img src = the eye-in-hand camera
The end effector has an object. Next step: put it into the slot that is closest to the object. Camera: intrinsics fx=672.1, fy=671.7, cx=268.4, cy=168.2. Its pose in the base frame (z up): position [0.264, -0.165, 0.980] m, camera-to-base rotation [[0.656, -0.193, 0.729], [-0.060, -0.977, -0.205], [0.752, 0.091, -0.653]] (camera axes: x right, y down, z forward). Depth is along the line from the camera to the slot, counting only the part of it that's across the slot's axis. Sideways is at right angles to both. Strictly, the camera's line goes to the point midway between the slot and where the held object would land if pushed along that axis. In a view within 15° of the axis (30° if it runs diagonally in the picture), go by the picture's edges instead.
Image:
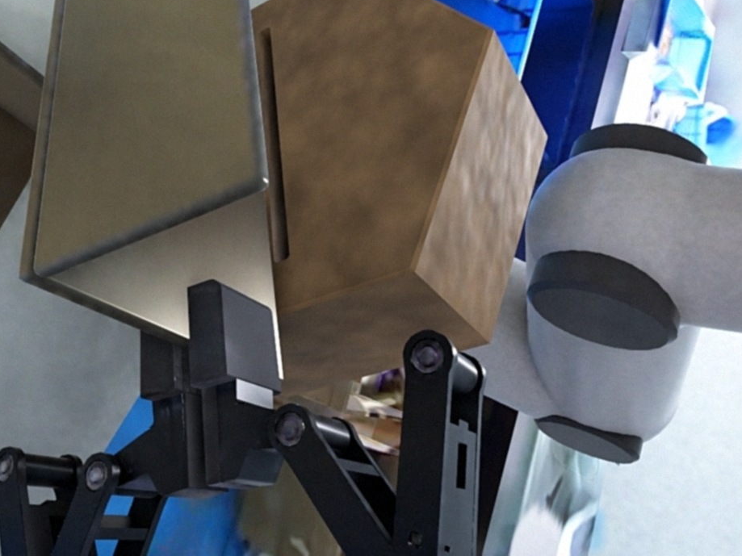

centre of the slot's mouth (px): x=271, y=129
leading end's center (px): x=263, y=223
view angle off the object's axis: 40.5 degrees
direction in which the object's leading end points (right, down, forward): [0.52, 0.45, 0.73]
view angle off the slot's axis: 48.4 degrees
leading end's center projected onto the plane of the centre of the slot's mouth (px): x=267, y=226
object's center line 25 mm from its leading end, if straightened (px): x=201, y=175
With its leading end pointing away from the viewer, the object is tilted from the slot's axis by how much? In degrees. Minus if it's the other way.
3.3
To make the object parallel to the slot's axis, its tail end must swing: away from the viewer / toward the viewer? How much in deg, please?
3.3 degrees away
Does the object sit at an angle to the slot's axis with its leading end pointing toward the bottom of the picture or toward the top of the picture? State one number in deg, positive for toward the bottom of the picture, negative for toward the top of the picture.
-0.4
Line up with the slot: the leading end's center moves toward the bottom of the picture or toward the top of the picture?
up
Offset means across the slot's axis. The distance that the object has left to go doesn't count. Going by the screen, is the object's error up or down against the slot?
The error is down on the screen.
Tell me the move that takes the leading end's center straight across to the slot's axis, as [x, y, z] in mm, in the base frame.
[17.6, 21.0, -12.3]
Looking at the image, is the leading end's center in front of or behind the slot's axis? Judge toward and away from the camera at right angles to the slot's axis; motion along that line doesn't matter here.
in front
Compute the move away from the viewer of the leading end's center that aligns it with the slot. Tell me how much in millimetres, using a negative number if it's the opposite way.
22.7
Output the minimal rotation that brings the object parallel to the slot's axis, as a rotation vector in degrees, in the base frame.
[-2, -2, -2]
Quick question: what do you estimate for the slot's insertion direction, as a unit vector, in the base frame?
[0.77, -0.64, 0.00]
